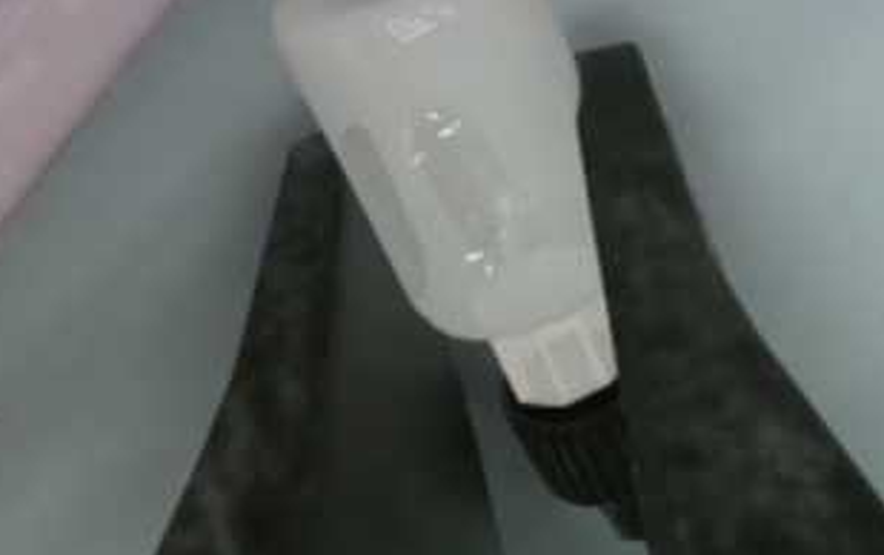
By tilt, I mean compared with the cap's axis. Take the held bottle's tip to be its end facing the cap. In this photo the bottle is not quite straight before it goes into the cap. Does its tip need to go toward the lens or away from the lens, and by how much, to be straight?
Away from the lens, 4°

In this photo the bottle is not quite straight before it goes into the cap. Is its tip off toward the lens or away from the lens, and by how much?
Toward the lens, 4°

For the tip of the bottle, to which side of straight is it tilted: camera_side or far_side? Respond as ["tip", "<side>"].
["tip", "camera_side"]

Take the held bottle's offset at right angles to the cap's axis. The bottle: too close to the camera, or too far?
Too close

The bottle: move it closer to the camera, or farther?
Farther

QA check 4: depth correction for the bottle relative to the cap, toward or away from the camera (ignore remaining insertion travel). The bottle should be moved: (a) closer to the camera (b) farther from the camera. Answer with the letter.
b
